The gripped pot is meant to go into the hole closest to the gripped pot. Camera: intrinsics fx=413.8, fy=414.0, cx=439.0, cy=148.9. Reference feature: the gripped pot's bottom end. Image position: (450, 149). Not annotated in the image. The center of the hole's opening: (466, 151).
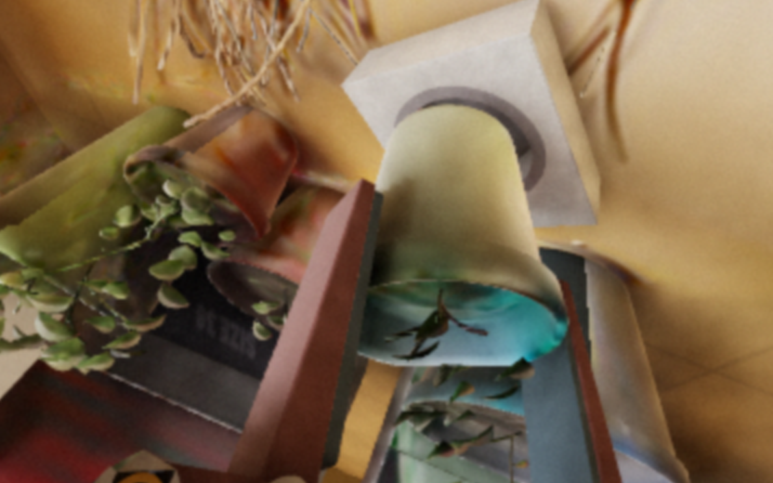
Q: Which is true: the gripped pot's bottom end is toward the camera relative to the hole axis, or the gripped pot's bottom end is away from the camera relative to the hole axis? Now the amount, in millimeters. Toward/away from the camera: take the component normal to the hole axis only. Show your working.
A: Leading end at (450, 149), hole at (466, 151)
Gap along the axis ≈ 12.6 mm
Pushed straight in, it lands at (458, 129)
Its miss has a component of 17.3 px toward the camera
Scale that way ≈ 1.65 px/mm
Offset = 17.3 / 1.65 = 10.5 mm
So: Toward, 10.5 mm
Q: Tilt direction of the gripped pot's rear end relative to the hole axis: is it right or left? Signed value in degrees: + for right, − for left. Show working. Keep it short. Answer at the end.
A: Leading end at (450, 149)
50 mm back along its center line: (446, 261)
If it were straight, that would be at (406, 253)
The difference has a component of 40.1 px right
At about 3.14 px/mm, that's 40.1 / 3.14 = 12.8 mm
Its rear end leans asin(12.8 / 50) = 15° that way, so its leading end points left
So: 15
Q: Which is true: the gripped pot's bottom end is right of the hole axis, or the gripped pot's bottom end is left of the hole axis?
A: Left
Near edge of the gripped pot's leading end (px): (466, 104)
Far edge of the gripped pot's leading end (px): (437, 186)
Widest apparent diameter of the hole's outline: 130 px
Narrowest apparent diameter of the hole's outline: 91 px
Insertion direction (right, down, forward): [0.30, -0.67, 0.68]
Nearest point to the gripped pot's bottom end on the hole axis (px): (458, 171)
